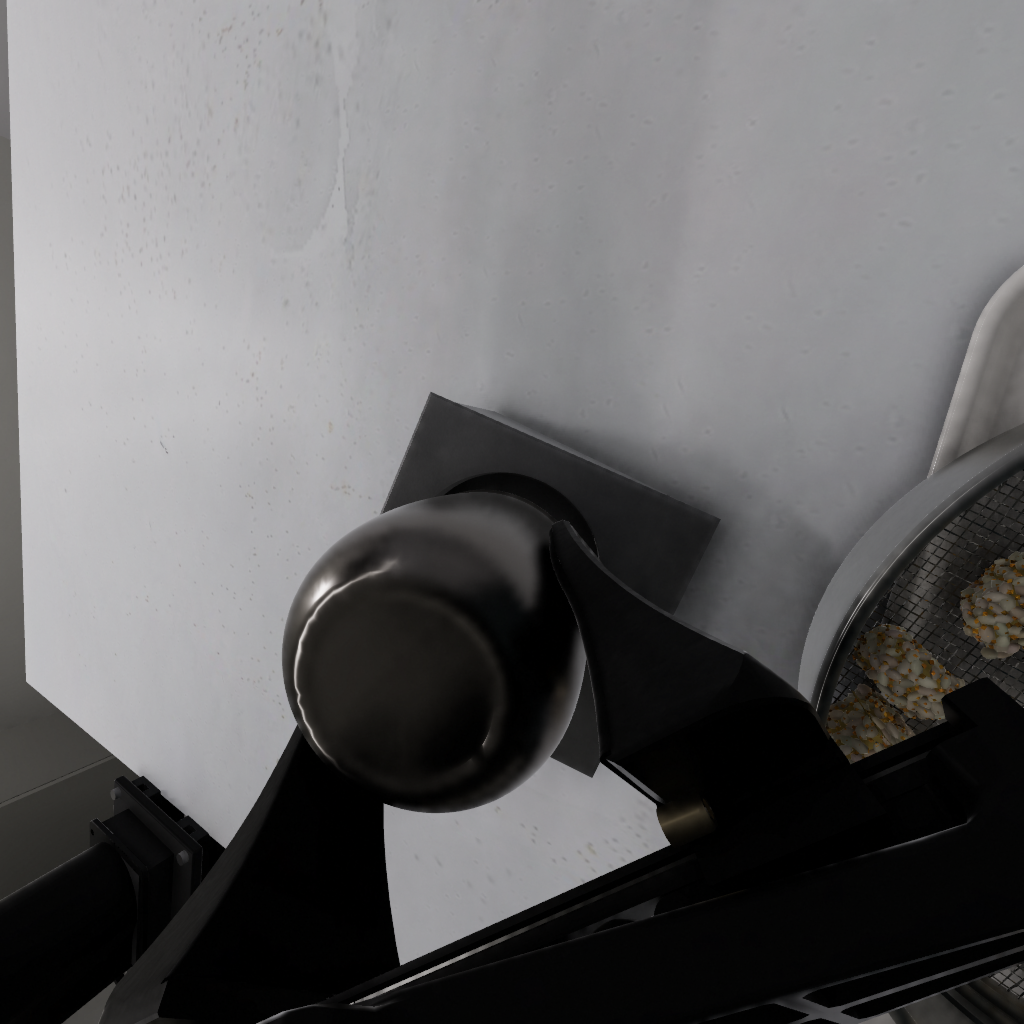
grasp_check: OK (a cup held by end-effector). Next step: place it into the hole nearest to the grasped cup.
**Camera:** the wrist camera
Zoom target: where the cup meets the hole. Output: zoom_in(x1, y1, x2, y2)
zoom_in(240, 440, 680, 880)
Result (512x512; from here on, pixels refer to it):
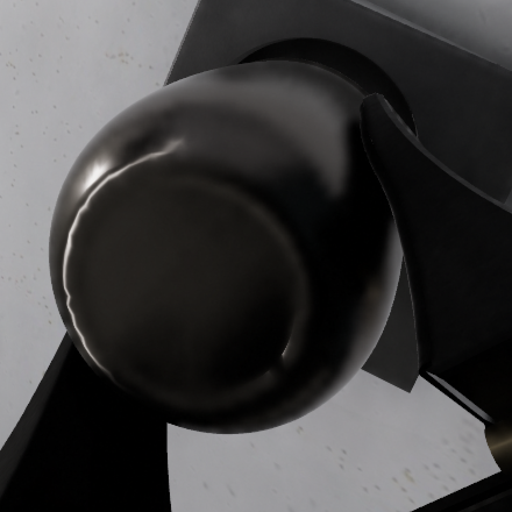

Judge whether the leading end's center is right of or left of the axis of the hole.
left

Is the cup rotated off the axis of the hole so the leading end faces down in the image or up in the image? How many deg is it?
up, 5°

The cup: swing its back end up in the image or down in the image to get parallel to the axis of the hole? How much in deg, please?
up, 5°

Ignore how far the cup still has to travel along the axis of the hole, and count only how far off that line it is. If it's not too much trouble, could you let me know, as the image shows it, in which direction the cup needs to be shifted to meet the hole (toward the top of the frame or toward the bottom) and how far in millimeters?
Toward the top of the frame, 4 mm

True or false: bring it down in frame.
False

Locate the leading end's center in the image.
[287, 170]

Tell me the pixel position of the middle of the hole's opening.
[301, 154]

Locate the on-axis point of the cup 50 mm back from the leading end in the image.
[232, 240]

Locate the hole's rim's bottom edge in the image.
[301, 267]

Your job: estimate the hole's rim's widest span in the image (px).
233 px

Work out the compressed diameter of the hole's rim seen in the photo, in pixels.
226 px

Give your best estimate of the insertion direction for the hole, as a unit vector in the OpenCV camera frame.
[0.12, -0.06, 0.99]

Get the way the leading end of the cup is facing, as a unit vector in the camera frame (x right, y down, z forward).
[0.19, -0.15, 0.97]

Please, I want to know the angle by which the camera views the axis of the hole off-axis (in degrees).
14°

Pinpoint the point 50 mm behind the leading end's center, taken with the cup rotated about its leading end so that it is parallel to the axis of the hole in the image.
[248, 221]

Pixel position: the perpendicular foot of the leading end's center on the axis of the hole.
[298, 157]

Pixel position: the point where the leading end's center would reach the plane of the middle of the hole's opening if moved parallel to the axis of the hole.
[291, 166]
